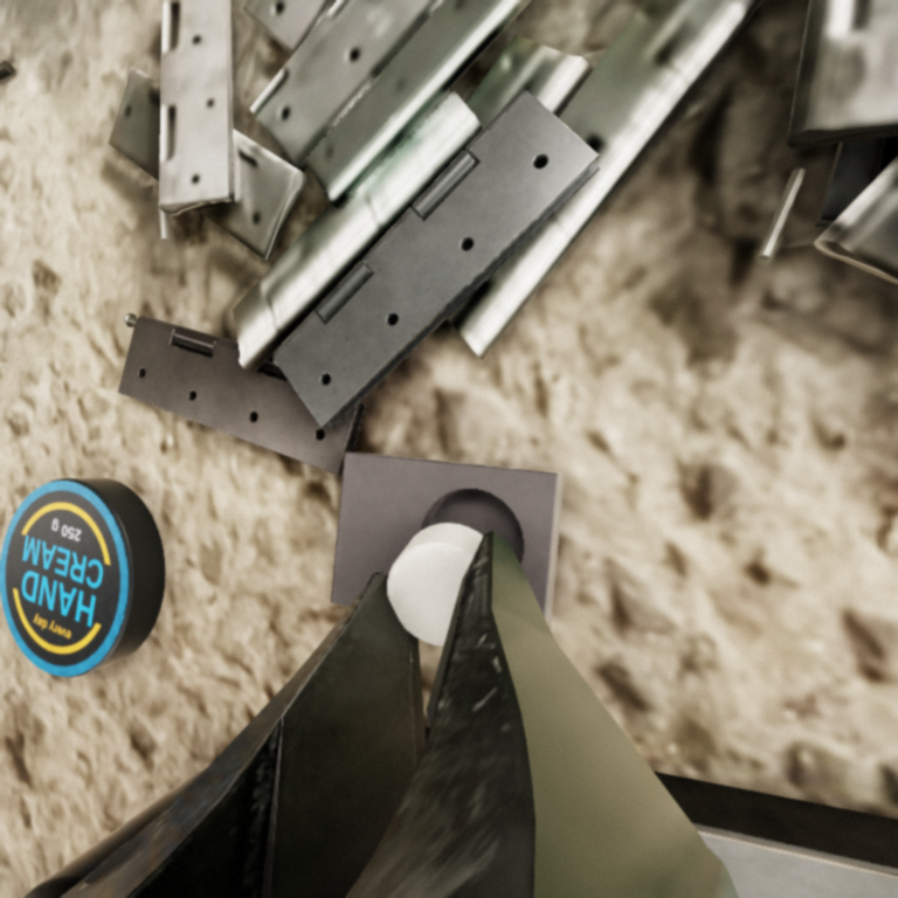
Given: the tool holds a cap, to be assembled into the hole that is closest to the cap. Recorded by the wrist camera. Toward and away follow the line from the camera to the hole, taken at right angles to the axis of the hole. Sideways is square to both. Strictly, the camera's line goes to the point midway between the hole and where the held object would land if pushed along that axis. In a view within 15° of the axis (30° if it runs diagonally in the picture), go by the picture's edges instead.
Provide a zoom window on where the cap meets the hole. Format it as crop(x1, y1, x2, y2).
crop(360, 470, 650, 760)
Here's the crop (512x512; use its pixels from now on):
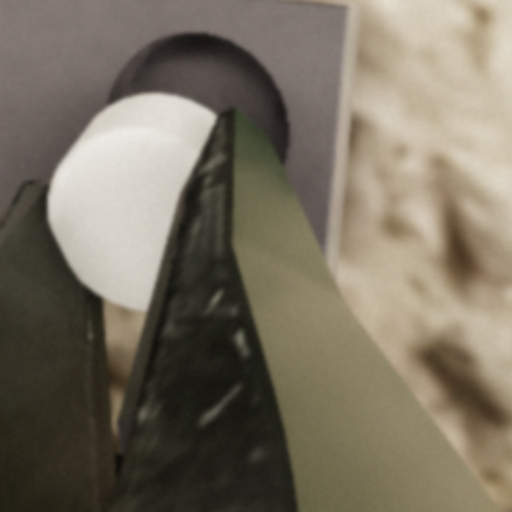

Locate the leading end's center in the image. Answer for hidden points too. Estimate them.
(163, 177)

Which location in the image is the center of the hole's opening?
(193, 128)

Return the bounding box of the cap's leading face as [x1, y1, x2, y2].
[76, 91, 254, 259]

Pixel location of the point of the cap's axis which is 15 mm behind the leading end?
(141, 224)

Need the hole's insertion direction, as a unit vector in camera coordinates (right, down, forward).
[0.33, 0.04, 0.94]

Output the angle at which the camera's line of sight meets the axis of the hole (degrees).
19°

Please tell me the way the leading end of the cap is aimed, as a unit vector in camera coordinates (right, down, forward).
[0.22, -0.21, 0.95]

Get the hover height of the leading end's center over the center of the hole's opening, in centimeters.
0.58 cm

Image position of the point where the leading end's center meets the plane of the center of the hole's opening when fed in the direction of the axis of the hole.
(174, 170)

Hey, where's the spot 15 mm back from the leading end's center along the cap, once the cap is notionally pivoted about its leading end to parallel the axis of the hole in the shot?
(130, 198)

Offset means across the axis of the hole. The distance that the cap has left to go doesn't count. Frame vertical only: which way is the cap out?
Toward the bottom

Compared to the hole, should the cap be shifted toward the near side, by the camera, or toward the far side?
Toward the near side, 6.8 mm.

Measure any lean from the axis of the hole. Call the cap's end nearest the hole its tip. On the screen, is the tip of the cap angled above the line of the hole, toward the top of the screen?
Yes

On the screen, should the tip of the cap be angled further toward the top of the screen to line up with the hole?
No
